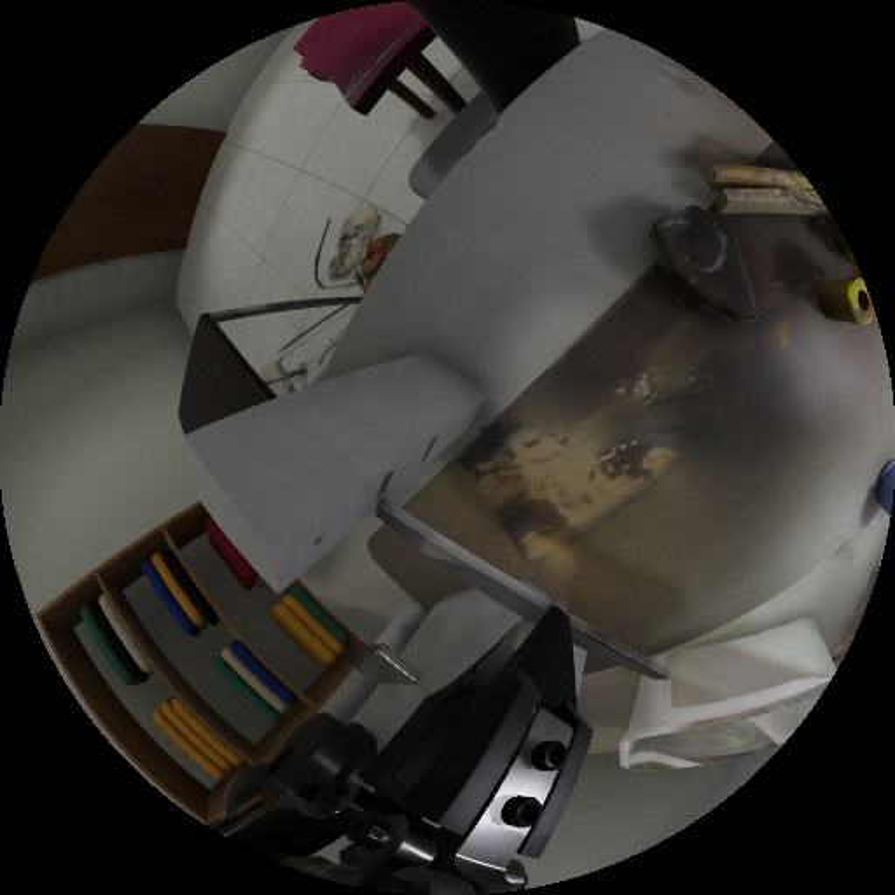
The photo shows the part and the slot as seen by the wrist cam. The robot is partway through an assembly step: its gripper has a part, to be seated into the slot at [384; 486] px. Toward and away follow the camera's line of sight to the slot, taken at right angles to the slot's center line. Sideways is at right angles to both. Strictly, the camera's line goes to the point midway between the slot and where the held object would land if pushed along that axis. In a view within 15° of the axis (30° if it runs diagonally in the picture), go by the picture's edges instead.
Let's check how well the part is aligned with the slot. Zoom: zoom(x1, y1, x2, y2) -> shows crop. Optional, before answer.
zoom(310, 430, 490, 610)
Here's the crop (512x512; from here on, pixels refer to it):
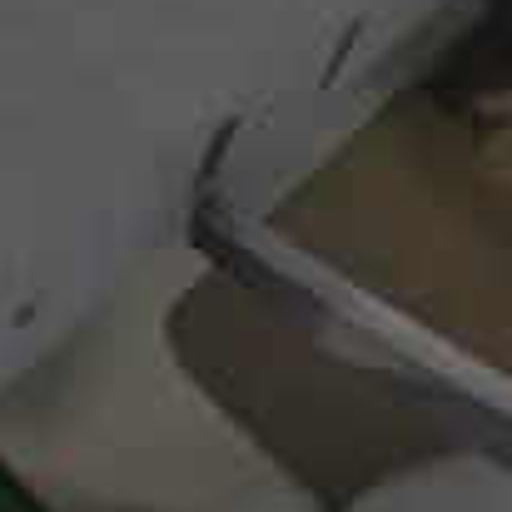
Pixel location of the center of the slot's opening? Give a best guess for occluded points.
(212, 160)
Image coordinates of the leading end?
(197, 214)
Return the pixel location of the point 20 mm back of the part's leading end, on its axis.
(367, 336)
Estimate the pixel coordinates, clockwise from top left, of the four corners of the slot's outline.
(214, 130), (245, 106), (210, 186), (181, 211)
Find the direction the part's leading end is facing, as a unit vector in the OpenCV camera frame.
[-0.82, -0.53, 0.21]
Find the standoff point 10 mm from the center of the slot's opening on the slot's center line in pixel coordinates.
(302, 229)
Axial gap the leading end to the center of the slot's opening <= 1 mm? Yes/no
yes
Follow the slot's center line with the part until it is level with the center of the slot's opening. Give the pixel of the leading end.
(197, 214)
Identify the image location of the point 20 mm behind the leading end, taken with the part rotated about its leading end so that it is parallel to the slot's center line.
(364, 341)
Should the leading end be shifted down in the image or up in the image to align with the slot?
up
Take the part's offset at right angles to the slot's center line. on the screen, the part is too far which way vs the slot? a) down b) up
a
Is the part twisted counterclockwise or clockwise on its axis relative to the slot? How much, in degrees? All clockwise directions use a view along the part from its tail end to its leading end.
11° counterclockwise
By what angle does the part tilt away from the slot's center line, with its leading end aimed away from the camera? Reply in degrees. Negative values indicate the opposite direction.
3
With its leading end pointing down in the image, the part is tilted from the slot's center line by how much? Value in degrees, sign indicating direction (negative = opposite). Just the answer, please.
2
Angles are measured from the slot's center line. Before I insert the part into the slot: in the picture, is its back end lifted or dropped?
Lifted
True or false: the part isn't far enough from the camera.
False
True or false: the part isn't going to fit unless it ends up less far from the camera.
True
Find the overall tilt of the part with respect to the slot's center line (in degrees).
4
